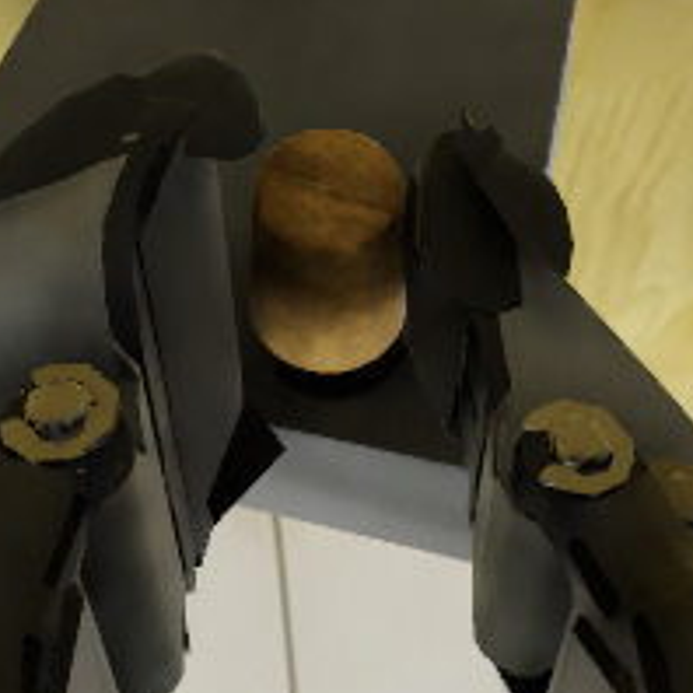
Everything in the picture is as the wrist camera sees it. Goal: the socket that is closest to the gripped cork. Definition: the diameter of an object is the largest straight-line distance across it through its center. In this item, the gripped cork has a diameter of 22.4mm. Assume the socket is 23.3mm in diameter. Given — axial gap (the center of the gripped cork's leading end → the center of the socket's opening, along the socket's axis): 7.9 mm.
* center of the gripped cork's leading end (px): (327, 299)
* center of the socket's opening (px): (334, 325)
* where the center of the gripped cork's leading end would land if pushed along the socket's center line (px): (332, 326)

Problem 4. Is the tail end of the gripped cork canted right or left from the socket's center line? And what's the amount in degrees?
right, 5 degrees

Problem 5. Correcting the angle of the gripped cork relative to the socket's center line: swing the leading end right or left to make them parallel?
right
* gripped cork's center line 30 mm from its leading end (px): (328, 189)

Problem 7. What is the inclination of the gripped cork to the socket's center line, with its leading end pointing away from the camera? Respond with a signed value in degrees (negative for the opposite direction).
6

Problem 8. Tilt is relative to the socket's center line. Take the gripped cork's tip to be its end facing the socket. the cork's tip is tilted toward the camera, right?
no

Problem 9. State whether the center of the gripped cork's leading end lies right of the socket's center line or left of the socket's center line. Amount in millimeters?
left, 0.2 mm
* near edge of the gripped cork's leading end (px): (341, 373)
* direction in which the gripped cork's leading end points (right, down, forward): [0.02, 0.55, 0.84]
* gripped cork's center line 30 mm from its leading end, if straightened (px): (303, 173)
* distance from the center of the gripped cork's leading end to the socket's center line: 0.2 mm
